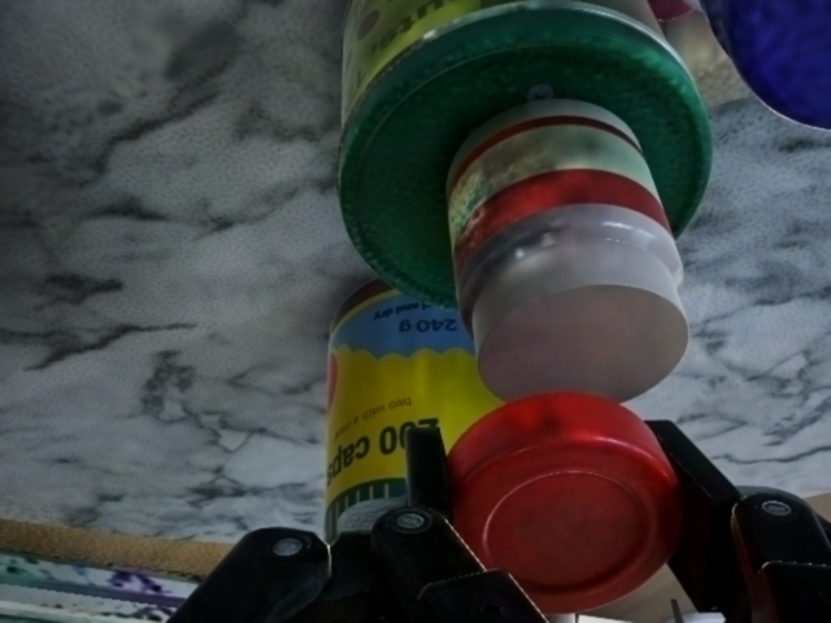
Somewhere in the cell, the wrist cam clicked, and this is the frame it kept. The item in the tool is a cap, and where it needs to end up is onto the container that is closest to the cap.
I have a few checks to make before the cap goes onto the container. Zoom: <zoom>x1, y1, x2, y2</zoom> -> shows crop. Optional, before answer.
<zoom>340, 173, 790, 623</zoom>
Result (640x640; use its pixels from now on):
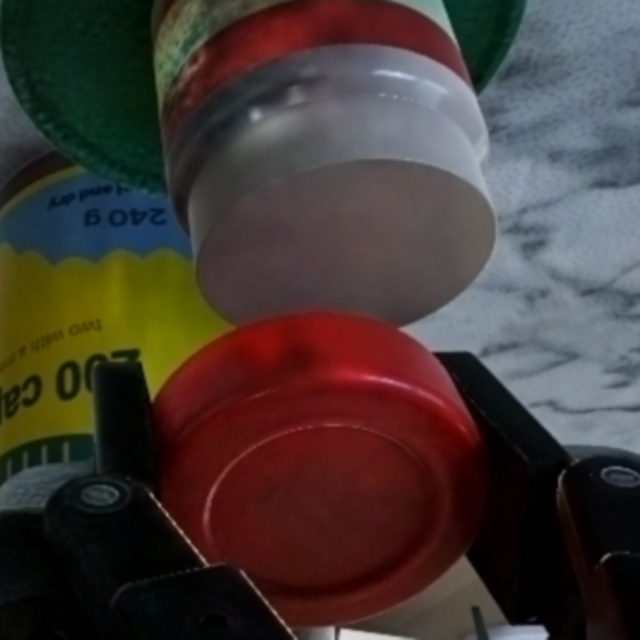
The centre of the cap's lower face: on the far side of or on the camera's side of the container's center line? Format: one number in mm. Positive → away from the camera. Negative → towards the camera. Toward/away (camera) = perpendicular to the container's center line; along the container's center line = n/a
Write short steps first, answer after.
Leading end at [300, 443], container at [345, 261]
Gap along the axis ≈ 15.7 mm
Pushed straight on, it lands at [282, 346]
Its miss has a component of 72.3 px away from the camera
Scale that way ≈ 4.07 px/mm
Offset = 72.3 / 4.07 = 17.8 mm
Final answer: 17.8
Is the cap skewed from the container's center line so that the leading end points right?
No
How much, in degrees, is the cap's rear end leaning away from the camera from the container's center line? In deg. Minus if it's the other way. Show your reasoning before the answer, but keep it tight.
If it were straight, the cap would be seen about 62° from end-on
It's seen about 43° from end-on
Its rear end leans 62 - 43 = 19° towards the camera, so its leading end points away from the camera
Final answer: -19
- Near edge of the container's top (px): [330, 163]
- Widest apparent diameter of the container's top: 307 px
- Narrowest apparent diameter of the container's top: 176 px
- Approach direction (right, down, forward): [-0.05, -0.76, 0.65]
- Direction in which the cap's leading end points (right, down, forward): [-0.04, -0.49, 0.87]
